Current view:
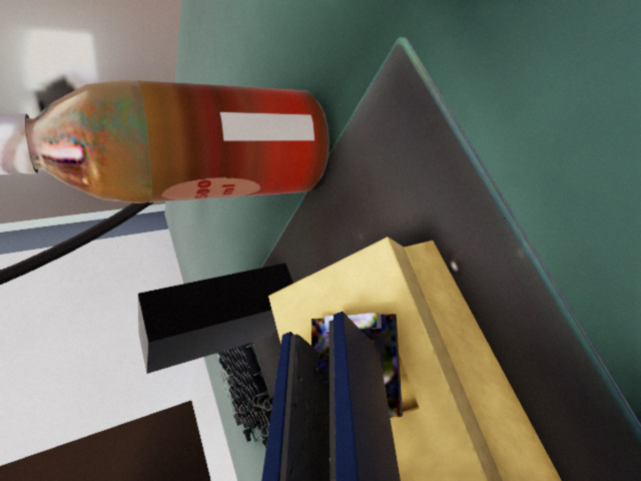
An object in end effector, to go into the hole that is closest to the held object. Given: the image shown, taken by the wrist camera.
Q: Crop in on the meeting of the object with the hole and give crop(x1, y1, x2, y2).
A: crop(230, 190, 460, 420)
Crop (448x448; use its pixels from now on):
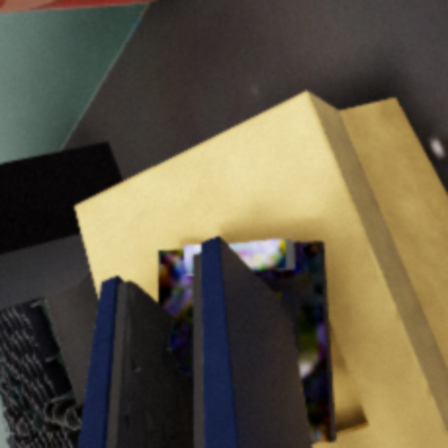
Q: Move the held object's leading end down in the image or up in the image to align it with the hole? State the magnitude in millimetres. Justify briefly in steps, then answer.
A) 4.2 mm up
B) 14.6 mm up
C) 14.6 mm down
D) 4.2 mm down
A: Leading end at [243, 337], hole at [251, 357]
Gap along the axis ≈ 4.1 mm
Pushed straight in, it lands at [251, 336]
Its miss has a component of 20.7 px up in the image
Scale that way ≈ 4.92 px/mm
Offset = 20.7 / 4.92 = 4.2 mm
Final answer: D
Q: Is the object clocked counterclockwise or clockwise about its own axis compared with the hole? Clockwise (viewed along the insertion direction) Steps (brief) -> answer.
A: Across its leading end, its midline runs from [240, 246] to [246, 434]
Matched to the hole, that would run from [216, 252] to [273, 431]
So it's rolled about 18° clockwise
Final answer: Clockwise
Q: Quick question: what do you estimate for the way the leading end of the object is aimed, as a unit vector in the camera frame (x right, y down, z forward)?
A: [0.48, 0.23, 0.85]
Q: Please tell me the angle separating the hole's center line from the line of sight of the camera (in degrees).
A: 24°
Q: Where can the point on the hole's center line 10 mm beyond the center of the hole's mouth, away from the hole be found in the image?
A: [232, 361]
